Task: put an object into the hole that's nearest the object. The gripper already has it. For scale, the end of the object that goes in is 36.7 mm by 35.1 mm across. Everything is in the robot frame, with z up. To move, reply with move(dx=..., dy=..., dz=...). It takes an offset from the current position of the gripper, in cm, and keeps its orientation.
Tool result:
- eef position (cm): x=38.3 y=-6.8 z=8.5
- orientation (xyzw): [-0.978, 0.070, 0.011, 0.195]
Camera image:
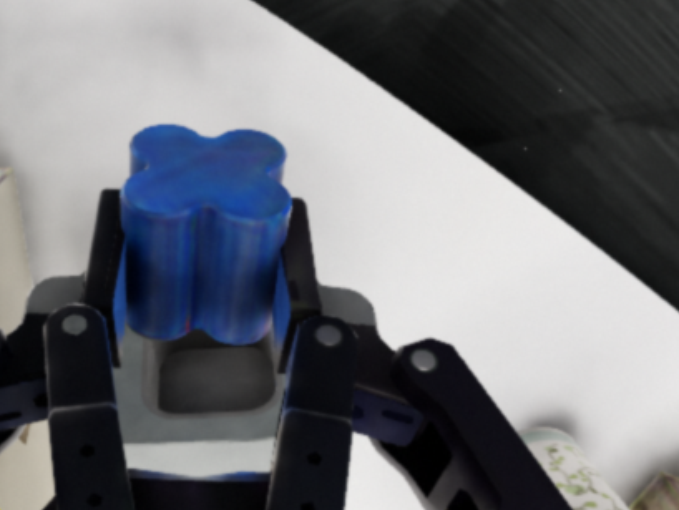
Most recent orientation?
[-0.978, 0.070, 0.011, 0.195]
